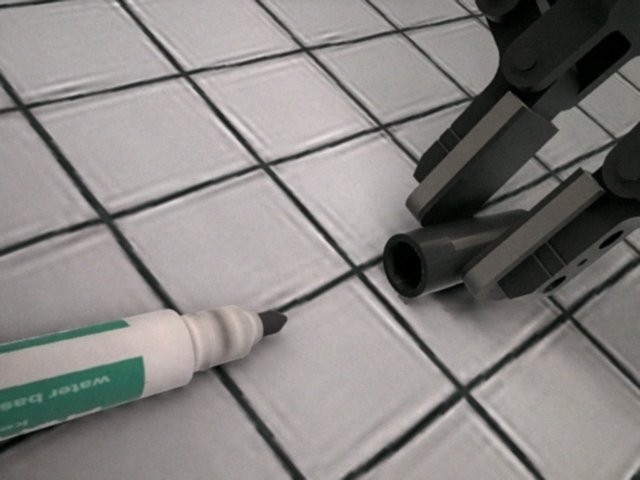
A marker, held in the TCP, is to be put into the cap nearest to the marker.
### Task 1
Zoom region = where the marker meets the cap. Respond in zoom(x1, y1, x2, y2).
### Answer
zoom(150, 90, 540, 480)
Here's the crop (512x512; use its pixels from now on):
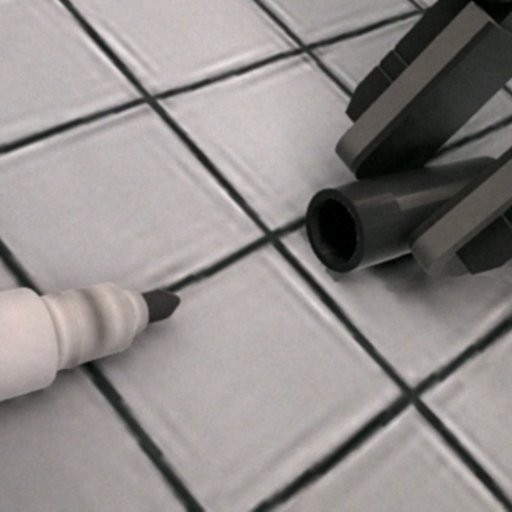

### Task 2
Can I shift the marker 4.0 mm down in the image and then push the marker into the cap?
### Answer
No. That move goes the wrong way. Tilt the marker's rear end 3° away from the camera, pivoting on its leading end. Shift the marker 4.0 mm up in the image. Then push it straight in.
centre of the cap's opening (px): x=333, y=231
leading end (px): x=178, y=299
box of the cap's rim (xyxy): [311, 198, 357, 263]
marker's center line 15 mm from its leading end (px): x=98, y=320
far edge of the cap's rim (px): x=313, y=237
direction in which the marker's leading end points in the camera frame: [0.78, -0.14, 0.61]
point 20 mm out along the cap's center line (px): x=246, y=255
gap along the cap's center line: 34.2 mm
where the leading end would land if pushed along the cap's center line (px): x=334, y=253
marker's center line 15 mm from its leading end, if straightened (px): x=97, y=323
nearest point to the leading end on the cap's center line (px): x=176, y=274
